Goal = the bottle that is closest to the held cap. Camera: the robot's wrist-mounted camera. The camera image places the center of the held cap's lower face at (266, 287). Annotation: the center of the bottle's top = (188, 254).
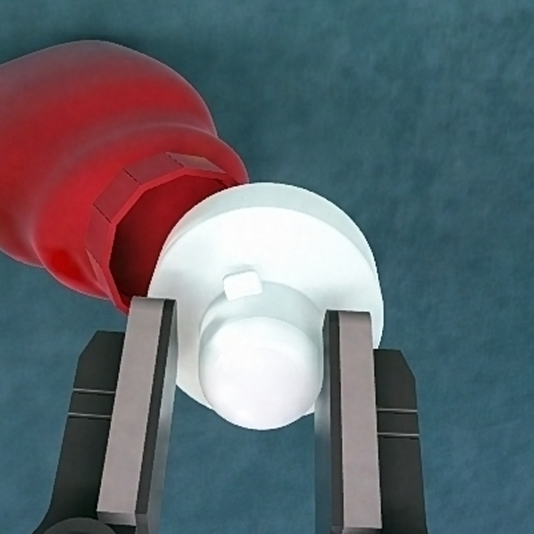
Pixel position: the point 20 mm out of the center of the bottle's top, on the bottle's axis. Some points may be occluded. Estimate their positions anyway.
(225, 290)
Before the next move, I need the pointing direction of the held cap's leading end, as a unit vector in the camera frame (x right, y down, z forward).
[0.03, -0.42, 0.91]
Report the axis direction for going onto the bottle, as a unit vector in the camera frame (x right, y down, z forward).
[-0.41, -0.37, 0.83]
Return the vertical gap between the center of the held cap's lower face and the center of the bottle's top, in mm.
20.7
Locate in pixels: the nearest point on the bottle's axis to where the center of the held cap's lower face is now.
(226, 291)
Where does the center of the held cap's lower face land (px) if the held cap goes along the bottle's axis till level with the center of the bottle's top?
(225, 251)
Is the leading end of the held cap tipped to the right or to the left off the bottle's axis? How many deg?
26° right
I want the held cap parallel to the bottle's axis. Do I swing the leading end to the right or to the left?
Left
